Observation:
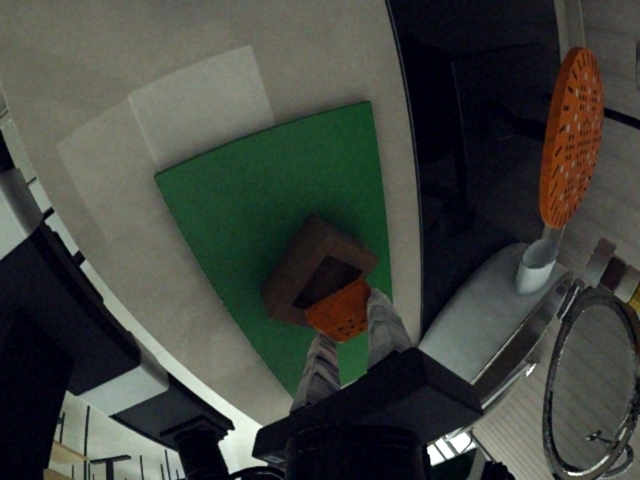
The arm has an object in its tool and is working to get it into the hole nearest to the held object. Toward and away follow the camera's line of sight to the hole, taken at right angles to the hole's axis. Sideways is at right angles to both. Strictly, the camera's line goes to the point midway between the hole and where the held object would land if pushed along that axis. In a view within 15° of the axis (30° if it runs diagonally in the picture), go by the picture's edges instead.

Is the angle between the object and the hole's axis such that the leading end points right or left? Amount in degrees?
Right, 15°
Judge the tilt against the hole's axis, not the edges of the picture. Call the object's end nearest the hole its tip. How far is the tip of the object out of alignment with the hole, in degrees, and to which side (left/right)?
15 degrees, right
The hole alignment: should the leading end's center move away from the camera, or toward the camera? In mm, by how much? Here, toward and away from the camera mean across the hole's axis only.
Toward, 7 mm
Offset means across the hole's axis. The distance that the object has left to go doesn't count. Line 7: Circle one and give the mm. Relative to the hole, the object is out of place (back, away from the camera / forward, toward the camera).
Back, away from the camera, 7 mm
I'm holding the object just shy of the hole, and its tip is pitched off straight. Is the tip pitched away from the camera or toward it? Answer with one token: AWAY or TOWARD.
TOWARD
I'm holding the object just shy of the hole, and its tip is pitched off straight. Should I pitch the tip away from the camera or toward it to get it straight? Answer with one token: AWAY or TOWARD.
AWAY
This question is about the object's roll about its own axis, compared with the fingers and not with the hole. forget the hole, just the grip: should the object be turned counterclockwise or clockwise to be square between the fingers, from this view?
counterclockwise
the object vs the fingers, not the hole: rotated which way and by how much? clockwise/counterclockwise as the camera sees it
clockwise, 15°
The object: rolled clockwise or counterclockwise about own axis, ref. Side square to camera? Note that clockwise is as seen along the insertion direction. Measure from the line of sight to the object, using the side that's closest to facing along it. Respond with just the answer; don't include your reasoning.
Counterclockwise
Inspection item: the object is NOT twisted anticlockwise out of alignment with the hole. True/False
True
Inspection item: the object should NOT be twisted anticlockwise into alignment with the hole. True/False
False
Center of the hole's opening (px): [327, 288]
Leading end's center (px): [345, 304]
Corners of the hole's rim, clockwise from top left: [326, 253], [363, 270], [328, 316], [290, 306]
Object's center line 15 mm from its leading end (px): [350, 322]
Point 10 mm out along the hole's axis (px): [334, 296]
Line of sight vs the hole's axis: 46°
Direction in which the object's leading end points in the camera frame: [-0.19, -0.61, 0.77]
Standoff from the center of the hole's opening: 15 mm
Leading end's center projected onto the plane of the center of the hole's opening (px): [335, 291]
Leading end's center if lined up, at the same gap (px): [337, 301]
